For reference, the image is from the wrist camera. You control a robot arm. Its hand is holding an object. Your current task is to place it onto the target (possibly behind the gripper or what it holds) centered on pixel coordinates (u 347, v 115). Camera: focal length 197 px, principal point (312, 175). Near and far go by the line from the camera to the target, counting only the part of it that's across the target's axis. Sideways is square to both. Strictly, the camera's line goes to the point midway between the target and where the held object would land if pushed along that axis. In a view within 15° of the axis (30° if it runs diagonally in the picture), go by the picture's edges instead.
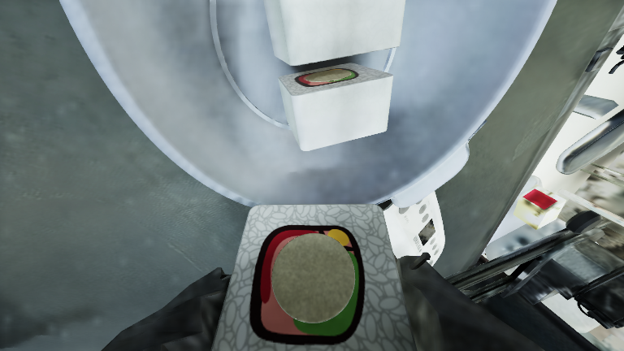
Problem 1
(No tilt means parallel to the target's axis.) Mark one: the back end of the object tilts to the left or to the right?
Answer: left
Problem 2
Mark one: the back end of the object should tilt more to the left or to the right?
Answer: right
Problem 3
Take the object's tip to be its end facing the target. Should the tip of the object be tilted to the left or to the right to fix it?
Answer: The tip should be tilted to the left.
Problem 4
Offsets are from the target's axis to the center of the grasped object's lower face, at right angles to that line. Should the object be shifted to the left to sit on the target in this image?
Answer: No
